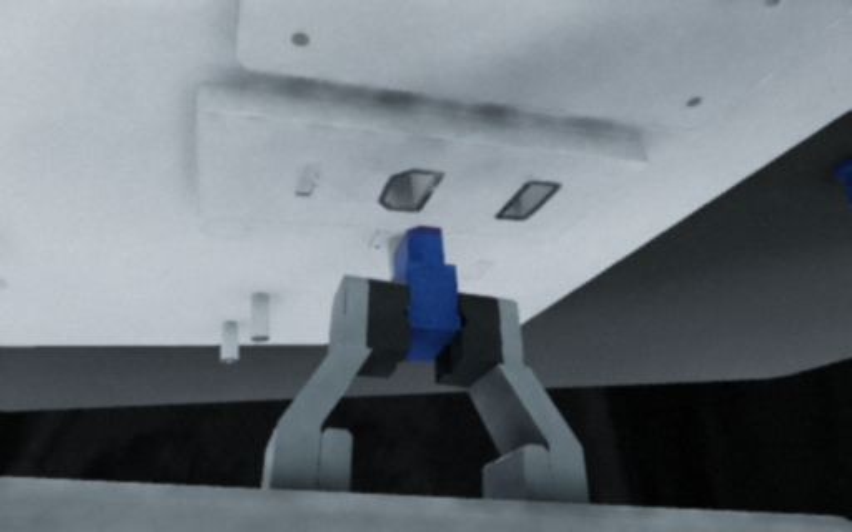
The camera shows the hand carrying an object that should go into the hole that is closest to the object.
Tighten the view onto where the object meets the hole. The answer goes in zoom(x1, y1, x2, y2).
zoom(270, 20, 580, 330)
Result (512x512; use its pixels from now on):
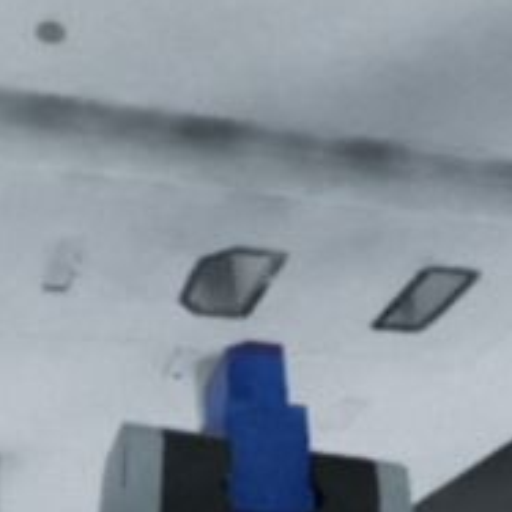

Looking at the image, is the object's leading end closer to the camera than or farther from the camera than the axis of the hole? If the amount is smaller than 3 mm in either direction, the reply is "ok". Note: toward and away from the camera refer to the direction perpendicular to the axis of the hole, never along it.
Closer

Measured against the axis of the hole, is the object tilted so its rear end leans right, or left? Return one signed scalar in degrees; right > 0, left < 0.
-0.7

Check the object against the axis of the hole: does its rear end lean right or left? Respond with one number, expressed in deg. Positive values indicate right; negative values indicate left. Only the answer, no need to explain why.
-0.7

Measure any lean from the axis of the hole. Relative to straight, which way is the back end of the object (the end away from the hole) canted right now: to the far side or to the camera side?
Camera side

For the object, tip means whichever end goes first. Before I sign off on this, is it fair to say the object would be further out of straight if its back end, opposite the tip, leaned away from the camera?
No
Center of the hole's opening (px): [228, 283]
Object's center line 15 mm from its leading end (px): [246, 459]
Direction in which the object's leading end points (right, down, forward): [-0.08, -0.88, 0.46]
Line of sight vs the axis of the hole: 60.8°
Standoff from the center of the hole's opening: 19.1 mm
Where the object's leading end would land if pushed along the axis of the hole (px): [228, 261]
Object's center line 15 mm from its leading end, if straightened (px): [248, 463]
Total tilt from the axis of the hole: 5.8°
